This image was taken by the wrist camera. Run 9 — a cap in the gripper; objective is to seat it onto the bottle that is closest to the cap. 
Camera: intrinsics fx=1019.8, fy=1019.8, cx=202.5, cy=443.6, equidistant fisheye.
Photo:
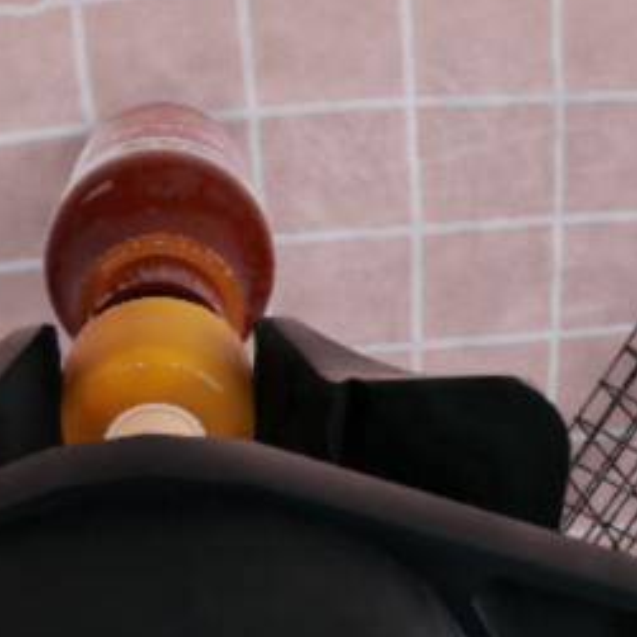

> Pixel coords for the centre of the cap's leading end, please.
(157, 385)
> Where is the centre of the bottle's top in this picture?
(156, 351)
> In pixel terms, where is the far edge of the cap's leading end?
(154, 468)
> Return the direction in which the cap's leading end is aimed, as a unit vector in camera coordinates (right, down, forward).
[-0.05, -0.49, 0.87]
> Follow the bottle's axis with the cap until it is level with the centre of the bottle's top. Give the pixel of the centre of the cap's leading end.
(157, 375)
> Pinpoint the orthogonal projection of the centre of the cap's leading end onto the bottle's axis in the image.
(156, 360)
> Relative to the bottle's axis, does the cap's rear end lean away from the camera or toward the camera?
away
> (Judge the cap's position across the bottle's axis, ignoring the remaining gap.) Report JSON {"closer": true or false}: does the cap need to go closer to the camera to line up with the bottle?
{"closer": true}
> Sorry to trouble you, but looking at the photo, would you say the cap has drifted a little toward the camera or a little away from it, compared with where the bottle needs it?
away
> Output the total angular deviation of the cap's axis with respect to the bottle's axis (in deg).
4
